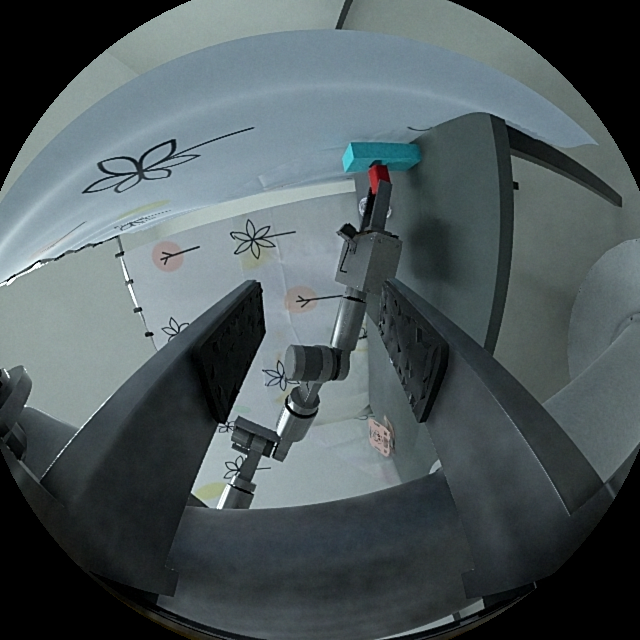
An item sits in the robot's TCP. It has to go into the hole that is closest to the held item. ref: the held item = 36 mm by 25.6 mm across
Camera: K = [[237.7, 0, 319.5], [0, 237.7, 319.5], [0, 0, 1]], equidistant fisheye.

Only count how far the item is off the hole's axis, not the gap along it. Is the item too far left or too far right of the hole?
left

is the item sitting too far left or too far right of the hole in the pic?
too far left
